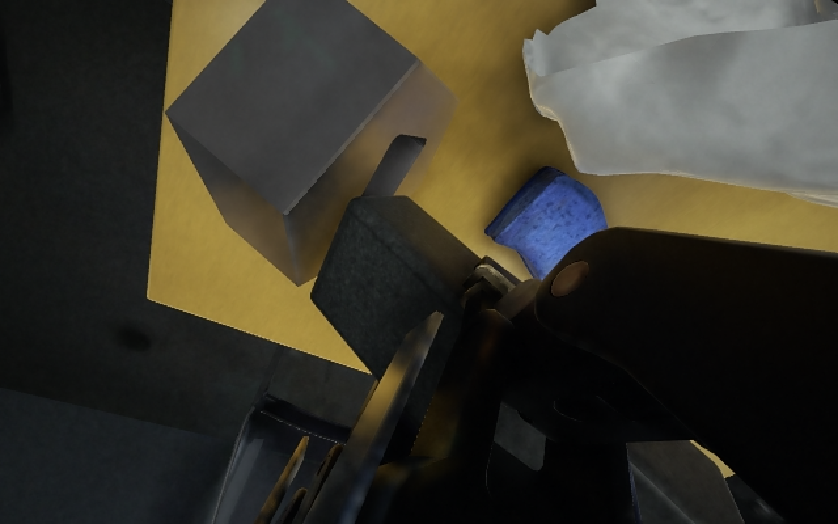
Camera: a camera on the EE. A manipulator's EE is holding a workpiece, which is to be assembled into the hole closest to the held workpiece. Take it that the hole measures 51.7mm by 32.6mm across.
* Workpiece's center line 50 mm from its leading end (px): [444, 336]
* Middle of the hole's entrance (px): [381, 192]
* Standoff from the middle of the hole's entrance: 6 mm
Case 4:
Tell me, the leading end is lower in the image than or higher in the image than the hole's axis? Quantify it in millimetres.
Lower, 23 mm
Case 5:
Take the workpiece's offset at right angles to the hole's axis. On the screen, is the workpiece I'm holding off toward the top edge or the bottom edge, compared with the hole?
bottom
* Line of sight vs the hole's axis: 72°
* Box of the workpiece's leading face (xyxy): [306, 192, 403, 295]
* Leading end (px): [354, 244]
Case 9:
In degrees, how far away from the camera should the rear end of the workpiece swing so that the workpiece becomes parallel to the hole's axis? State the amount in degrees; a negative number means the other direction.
+14
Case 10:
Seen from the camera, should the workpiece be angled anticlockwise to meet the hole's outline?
No
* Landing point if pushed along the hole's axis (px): [343, 234]
